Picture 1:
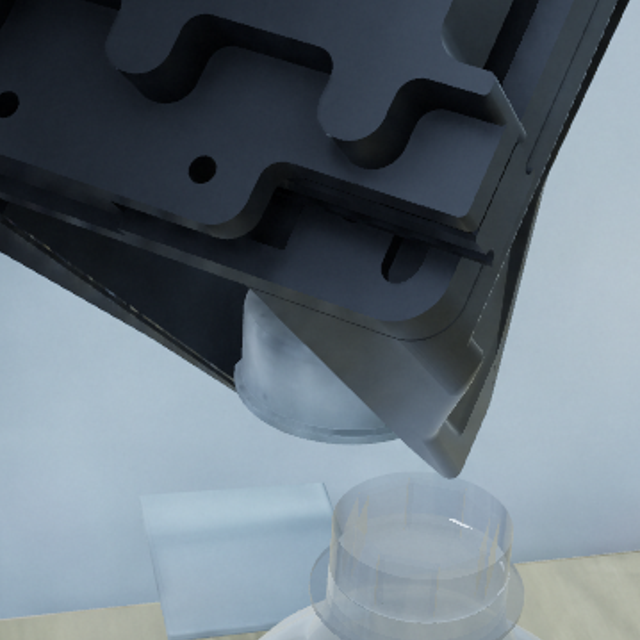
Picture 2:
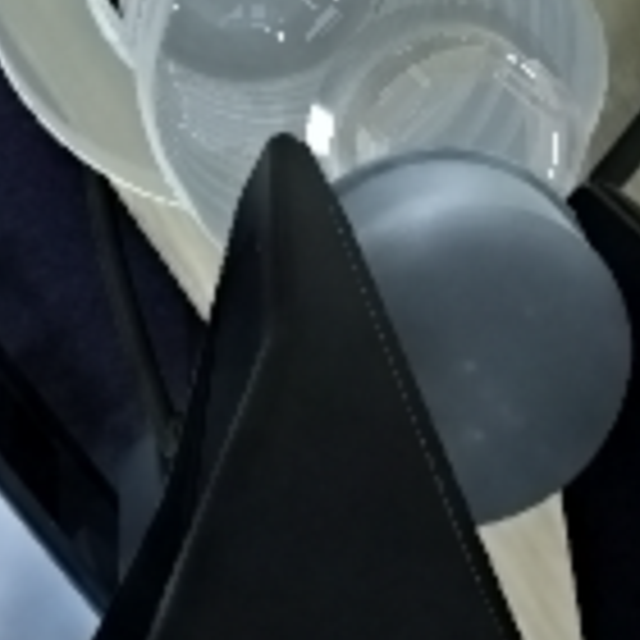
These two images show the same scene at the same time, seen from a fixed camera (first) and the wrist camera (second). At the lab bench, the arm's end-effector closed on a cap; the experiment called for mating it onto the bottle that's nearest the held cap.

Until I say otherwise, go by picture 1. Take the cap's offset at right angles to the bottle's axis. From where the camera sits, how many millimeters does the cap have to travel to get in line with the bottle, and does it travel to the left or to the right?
11.7 mm, to the right
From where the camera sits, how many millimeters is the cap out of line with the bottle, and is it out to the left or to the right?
11.7 mm, to the left
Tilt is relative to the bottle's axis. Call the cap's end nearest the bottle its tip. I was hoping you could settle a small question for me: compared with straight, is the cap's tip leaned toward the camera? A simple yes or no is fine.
No
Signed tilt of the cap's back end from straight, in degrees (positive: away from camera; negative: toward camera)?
-2°
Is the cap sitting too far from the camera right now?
No
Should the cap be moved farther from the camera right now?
Yes
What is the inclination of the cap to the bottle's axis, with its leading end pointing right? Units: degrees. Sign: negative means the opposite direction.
0
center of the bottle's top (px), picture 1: (423, 521)
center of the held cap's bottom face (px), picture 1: (346, 381)
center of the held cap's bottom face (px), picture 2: (428, 308)
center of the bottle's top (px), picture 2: (474, 168)
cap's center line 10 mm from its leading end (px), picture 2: (462, 363)
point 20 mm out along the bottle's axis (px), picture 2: (541, 233)
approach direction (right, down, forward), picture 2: [-0.18, -0.16, 0.97]
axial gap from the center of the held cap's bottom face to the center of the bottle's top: 23.1 mm
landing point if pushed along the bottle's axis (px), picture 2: (370, 219)
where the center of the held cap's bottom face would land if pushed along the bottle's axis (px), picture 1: (338, 523)
